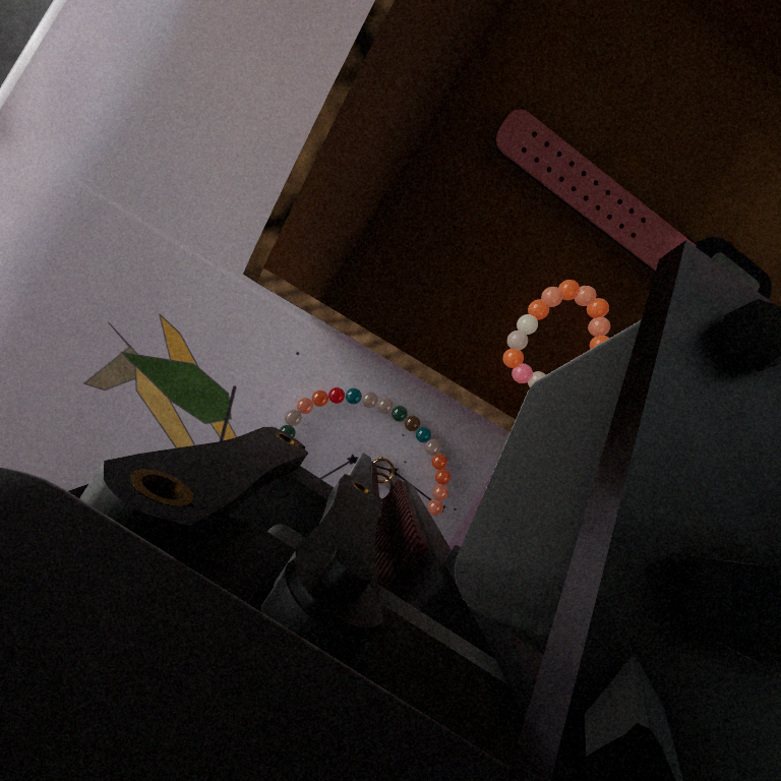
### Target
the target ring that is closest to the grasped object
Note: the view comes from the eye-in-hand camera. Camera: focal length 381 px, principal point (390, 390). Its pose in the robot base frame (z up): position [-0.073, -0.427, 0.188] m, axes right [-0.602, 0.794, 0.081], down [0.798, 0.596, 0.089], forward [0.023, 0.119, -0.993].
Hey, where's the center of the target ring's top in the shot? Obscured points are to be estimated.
(381, 470)
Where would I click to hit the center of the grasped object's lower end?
(378, 487)
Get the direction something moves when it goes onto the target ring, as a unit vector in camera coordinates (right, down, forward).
[-0.08, -0.09, 0.99]
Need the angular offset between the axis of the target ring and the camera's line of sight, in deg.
17 deg
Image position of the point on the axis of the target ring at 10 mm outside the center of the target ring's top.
(383, 476)
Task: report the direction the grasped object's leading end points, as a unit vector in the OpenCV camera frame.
[-0.08, 0.04, 1.00]
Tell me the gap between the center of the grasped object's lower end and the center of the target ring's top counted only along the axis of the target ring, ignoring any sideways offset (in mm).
25.2 mm
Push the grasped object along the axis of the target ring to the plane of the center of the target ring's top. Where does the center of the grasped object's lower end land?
(376, 469)
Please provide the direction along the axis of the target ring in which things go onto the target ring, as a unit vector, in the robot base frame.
[0.00, 0.00, -1.00]
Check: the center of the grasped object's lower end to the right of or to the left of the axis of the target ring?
left
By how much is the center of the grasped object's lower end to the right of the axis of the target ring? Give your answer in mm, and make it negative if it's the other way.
-2.6
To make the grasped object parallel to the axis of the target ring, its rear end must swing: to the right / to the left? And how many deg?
Can't tell exactly from this view: probably between 10 deg left and 20 deg right. A closer look or another angle would help.
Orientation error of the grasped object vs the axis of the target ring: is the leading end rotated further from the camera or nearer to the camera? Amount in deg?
Can't tell exactly from this view: probably between 1 deg nearer and 30 deg further. I'd look again from closer, or from another side.
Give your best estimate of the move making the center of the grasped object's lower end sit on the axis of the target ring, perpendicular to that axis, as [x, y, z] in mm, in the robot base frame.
[-1.2, 2.5, 0.0]
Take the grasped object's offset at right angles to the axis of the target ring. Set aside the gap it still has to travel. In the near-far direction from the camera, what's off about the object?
It's too near the camera.
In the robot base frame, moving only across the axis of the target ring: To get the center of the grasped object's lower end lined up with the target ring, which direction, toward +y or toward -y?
+y
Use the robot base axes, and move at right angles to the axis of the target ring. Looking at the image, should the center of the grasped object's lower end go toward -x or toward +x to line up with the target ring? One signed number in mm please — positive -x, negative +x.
1.2
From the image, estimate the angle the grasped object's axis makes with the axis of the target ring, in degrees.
7 deg
